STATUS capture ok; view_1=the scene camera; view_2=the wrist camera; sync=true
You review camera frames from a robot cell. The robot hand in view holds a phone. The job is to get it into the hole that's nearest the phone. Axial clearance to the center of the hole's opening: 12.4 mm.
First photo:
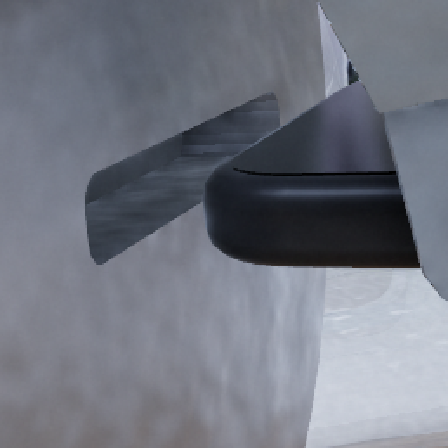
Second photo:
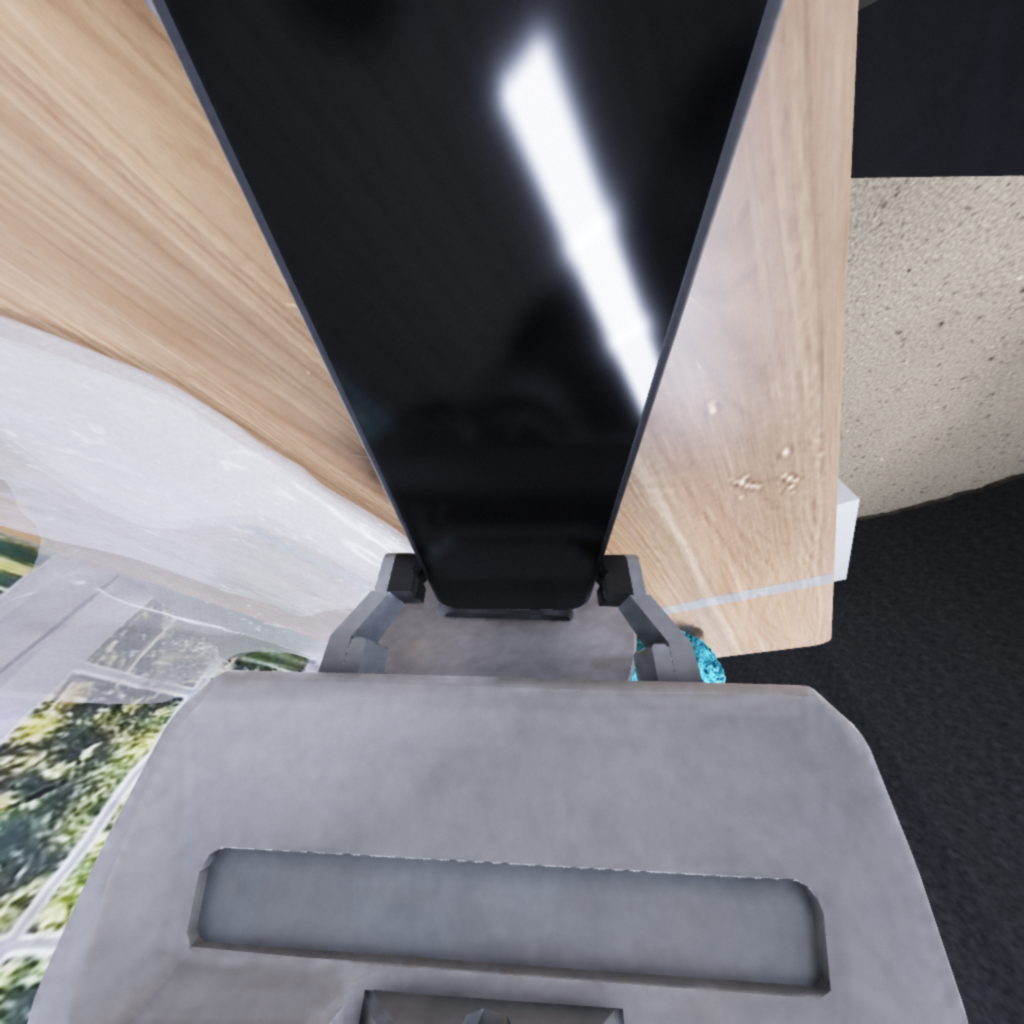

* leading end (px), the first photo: (279, 154)
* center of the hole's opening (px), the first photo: (201, 162)
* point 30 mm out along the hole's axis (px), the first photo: (429, 156)
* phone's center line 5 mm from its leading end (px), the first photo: (318, 153)
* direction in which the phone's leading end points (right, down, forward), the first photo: [-0.91, 0.00, 0.43]
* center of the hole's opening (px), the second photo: (504, 610)
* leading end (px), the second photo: (512, 603)
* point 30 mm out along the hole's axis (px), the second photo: (499, 583)
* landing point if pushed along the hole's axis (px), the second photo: (514, 613)
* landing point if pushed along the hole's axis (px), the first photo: (186, 157)
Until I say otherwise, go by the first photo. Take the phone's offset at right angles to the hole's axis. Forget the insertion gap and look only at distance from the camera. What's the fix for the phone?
Move it away from the camera.
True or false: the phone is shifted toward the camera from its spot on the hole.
True
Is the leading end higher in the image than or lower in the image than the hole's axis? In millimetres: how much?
0.7 mm higher
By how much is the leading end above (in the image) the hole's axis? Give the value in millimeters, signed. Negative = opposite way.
+0.7
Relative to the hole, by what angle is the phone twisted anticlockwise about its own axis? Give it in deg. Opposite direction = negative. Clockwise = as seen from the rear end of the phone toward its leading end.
+1.5
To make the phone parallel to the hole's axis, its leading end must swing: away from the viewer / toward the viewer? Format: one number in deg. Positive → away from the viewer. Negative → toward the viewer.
-1.1
